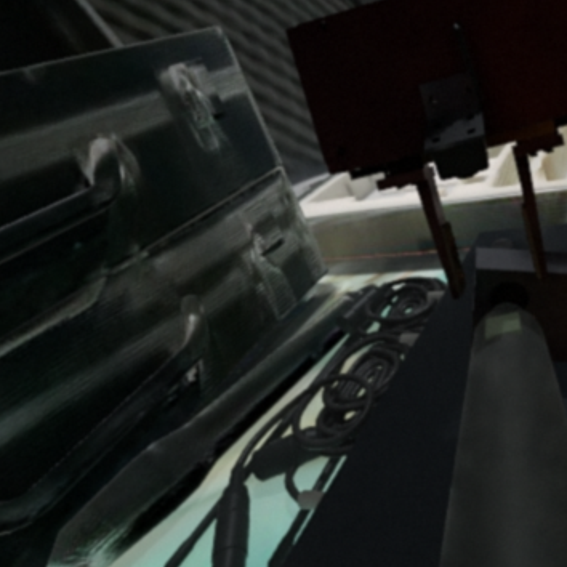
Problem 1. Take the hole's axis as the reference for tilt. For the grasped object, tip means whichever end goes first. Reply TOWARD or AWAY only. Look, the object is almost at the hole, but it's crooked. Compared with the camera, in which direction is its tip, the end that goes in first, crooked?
AWAY
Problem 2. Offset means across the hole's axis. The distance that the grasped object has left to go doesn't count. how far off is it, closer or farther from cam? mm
farther, 2 mm
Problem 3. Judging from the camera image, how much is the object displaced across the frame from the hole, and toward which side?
2 mm toward the left
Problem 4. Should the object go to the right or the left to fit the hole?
It should go to the right.
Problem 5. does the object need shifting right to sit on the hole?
yes
